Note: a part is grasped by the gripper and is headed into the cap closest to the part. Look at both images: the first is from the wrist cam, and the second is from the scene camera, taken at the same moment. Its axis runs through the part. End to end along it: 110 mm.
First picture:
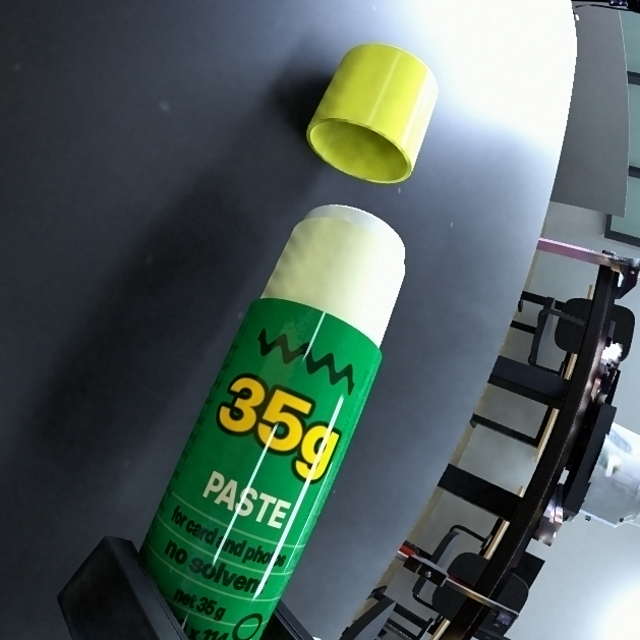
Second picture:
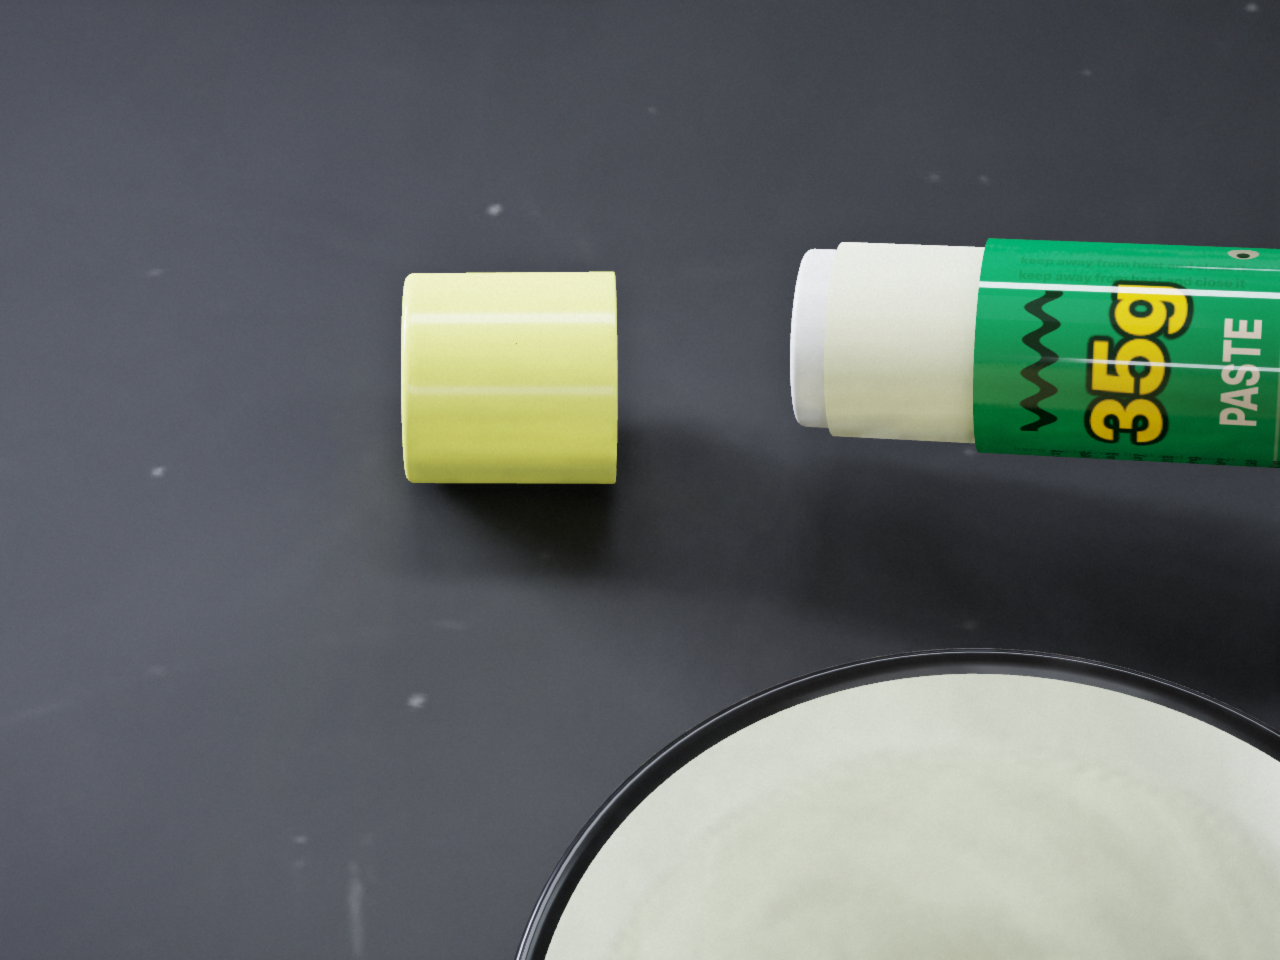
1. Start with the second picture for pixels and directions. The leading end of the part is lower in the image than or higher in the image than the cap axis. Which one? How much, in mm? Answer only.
higher, 5.6 mm
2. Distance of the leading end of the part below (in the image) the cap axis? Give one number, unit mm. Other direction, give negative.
-5.6
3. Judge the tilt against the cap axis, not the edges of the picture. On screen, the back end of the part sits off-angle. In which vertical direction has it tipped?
Down
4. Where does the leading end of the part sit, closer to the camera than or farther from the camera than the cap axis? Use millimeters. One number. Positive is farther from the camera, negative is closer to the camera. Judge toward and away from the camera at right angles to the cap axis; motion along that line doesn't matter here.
-9.7
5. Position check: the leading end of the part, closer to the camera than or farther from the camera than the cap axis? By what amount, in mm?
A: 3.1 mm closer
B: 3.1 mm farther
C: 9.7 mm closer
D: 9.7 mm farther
C
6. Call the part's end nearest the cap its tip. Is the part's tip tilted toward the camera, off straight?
No.
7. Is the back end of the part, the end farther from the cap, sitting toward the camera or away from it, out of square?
Toward the camera
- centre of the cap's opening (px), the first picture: (358, 153)
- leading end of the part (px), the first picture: (354, 238)
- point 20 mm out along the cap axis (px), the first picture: (331, 215)
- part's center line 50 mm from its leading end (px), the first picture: (267, 445)
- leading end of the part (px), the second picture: (803, 337)
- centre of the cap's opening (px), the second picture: (614, 377)
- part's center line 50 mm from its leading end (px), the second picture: (1166, 353)
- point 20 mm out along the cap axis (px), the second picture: (755, 377)
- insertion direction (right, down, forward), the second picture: [-1.00, 0.00, -0.03]
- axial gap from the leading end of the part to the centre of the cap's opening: 26.1 mm
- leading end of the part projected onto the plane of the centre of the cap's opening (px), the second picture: (616, 337)
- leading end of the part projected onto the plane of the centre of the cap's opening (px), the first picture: (389, 149)
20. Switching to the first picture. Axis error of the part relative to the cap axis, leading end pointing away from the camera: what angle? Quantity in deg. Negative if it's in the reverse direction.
14
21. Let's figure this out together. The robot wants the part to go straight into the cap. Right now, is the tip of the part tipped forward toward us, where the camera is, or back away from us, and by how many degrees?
Back away from us, 14 degrees.
